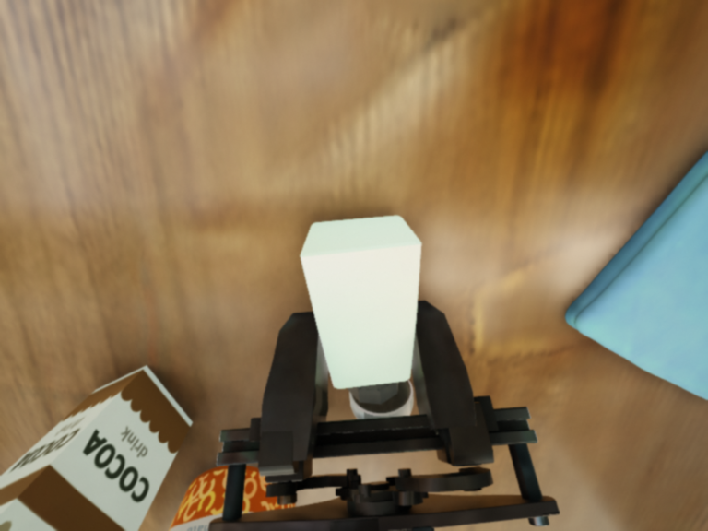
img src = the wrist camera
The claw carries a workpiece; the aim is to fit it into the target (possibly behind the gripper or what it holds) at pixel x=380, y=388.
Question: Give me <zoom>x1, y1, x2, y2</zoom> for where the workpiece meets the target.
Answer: <zoom>250, 190, 540, 480</zoom>
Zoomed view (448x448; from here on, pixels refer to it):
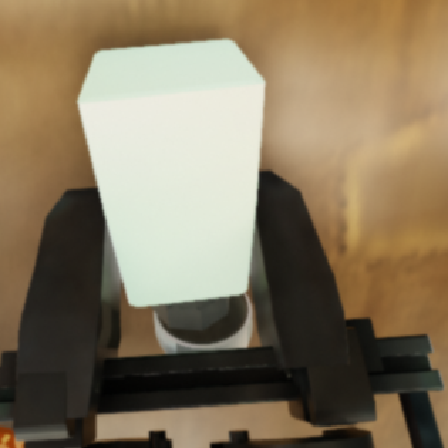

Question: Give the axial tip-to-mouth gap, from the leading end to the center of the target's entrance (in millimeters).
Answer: 3.4

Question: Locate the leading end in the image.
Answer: (190, 298)

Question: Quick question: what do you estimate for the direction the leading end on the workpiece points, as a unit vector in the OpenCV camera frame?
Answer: [0.09, 0.91, 0.40]

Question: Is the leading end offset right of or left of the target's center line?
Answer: Left

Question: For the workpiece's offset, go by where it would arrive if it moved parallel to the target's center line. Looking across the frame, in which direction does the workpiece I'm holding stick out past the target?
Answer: To the left.

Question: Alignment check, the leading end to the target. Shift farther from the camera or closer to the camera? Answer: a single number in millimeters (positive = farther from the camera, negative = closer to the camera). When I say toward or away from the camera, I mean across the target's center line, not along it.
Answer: 0.4

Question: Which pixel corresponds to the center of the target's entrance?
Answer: (202, 306)

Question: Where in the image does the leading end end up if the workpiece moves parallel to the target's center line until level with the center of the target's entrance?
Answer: (191, 308)

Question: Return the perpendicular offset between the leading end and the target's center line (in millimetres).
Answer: 3.0
